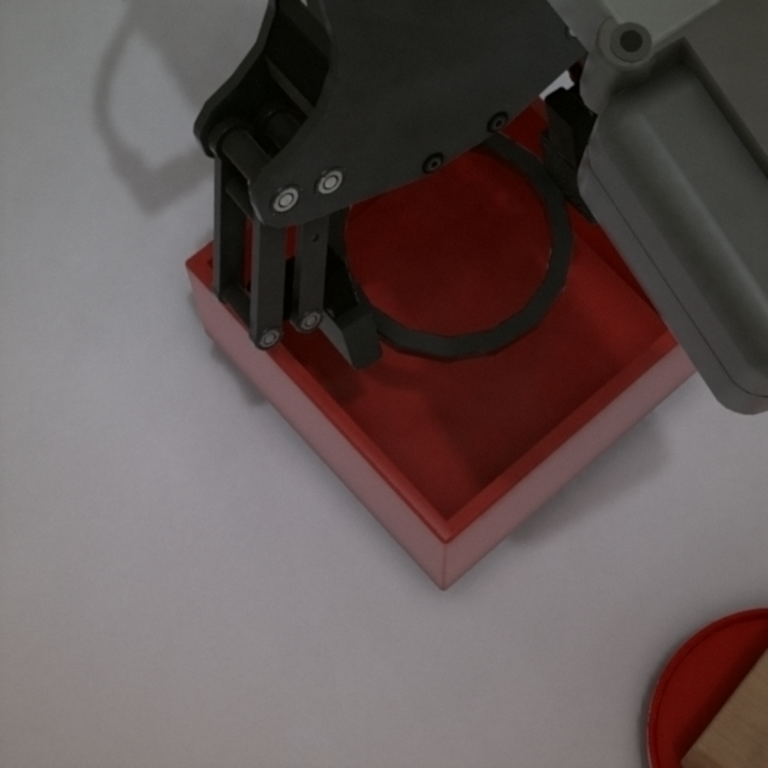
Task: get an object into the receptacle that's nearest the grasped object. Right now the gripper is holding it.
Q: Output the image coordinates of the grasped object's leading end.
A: [447, 244]

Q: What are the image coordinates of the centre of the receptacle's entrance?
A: [459, 275]

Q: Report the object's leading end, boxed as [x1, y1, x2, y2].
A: [324, 130, 568, 361]

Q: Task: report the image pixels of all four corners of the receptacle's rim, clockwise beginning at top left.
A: [204, 262], [472, 47], [718, 288], [446, 523]

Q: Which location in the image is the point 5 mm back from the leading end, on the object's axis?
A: [448, 236]

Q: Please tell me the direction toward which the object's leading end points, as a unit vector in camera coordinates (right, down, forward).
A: [-0.03, 0.28, 0.96]

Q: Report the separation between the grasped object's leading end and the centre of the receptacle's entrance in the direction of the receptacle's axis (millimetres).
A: 10.7

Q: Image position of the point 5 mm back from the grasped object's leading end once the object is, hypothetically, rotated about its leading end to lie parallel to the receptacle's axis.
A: [447, 235]

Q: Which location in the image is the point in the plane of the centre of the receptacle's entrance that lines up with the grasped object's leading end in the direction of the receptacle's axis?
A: [446, 262]

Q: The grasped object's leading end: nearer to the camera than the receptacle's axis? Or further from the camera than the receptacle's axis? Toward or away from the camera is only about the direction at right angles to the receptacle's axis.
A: Further

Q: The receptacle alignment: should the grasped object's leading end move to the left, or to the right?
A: Right

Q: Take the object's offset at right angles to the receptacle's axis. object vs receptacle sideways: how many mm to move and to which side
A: 3.2 mm, right

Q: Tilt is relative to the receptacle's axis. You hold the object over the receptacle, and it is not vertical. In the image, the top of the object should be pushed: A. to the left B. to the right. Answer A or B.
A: A

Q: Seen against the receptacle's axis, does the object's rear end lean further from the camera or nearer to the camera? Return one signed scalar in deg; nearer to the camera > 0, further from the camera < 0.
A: 3

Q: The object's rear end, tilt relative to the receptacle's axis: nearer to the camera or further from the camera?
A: Nearer
